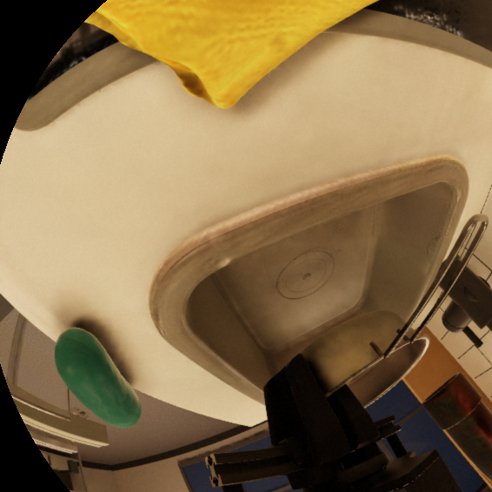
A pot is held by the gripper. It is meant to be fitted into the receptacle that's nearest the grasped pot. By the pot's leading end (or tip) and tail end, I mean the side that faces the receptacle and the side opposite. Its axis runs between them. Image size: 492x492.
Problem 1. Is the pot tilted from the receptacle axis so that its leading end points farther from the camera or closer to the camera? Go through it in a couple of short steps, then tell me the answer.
If it were straight, the pot would be seen about 74° from end-on
It's seen about 69° from end-on
Its tail end leans 74 - 69 = 5° closer to the camera, so its leading end points farther from the camera
Answer: farther
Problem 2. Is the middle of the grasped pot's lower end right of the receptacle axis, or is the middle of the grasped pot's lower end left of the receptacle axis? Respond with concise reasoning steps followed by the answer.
Leading end at [340, 357], receptacle at [350, 335]
Gap along the axis ≈ 15.6 mm
Pushed straight in, it lands at [328, 338]
Its miss has a component of 20.0 px left
Scale that way ≈ 1.43 px/mm
Offset = 20.0 / 1.43 = 14.0 mm
Answer: left
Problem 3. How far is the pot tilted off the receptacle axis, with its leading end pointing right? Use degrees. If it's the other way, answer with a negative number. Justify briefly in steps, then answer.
Leading end at [340, 357]
30 mm back along its center line: [368, 394]
If it were straight, that would be at [367, 395]
The difference has a component of 1.5 px right
At about 1.69 px/mm, that's 1.5 / 1.69 = 0.9 mm
Its tail end leans asin(0.9 / 30) = 2° that way, so its leading end points left
Answer: -2
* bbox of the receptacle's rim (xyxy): [151, 171, 471, 408]
